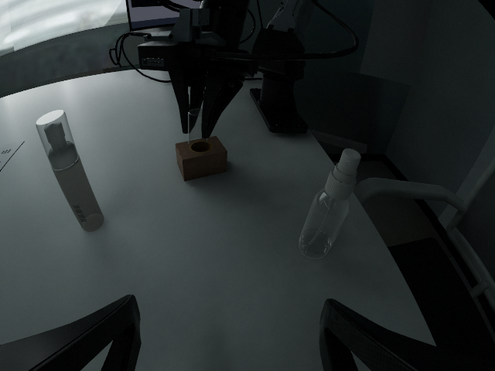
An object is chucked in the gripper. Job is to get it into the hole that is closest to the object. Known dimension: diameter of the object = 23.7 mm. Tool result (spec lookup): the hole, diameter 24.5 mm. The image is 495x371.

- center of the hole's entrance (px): (200, 146)
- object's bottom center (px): (197, 142)
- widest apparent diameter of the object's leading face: 19 px
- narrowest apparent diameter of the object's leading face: 9 px
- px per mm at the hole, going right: 0.8
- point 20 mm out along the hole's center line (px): (200, 132)
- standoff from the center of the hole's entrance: 4.5 mm
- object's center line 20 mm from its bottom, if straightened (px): (197, 127)
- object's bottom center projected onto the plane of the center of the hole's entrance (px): (197, 145)

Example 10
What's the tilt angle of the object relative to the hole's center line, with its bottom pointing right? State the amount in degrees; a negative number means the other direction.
-2

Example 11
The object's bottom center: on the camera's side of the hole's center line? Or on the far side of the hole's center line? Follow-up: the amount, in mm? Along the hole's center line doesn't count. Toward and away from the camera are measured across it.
Unclear from this view: somewhere between 3.0 mm to the camera's side and 8.0 mm to the far side. I'd look again from closer, or from another side.
